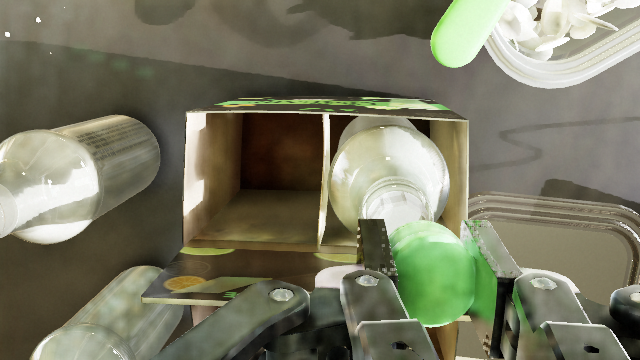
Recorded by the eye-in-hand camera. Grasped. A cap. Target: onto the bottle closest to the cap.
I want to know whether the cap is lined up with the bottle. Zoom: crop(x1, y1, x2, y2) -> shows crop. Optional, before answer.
crop(330, 170, 490, 330)
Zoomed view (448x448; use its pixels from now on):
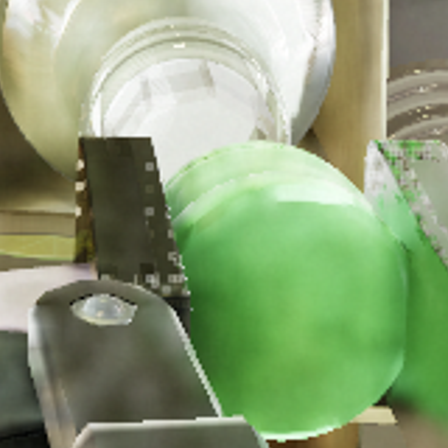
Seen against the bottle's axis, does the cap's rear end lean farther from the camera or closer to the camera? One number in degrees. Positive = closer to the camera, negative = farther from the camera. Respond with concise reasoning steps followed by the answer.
Leading end at (253, 258)
10 mm back along its center line: (270, 290)
If it were straight, that would be at (264, 293)
The difference has a component of 2.0 px closer to the camera
At about 9.75 px/mm, that's 2.0 / 9.75 = 0.2 mm
Its rear end leans asin(0.2 / 10) = 1° that way, so its leading end points farther from the camera
So: 1
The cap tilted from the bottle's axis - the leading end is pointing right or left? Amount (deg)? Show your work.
Leading end at (253, 258)
10 mm back along its center line: (270, 290)
If it were straight, that would be at (264, 293)
The difference has a component of 6.8 px right
At about 10.39 px/mm, that's 6.8 / 10.39 = 0.7 mm
Its rear end leans asin(0.7 / 10) = 4° that way, so its leading end points left
So: 4° left
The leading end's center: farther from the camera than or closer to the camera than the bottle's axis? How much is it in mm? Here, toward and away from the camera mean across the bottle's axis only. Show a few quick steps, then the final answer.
Leading end at (253, 258), bottle at (195, 175)
Gap along the axis ≈ 9.4 mm
Pushed straight on, it lands at (244, 228)
Its miss has a component of 63.9 px farther from the camera
Scale that way ≈ 8.82 px/mm
Offset = 63.9 / 8.82 = 7.2 mm
So: 7.2 mm farther
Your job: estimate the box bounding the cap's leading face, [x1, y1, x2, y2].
[132, 141, 374, 373]
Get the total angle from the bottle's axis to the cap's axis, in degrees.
4
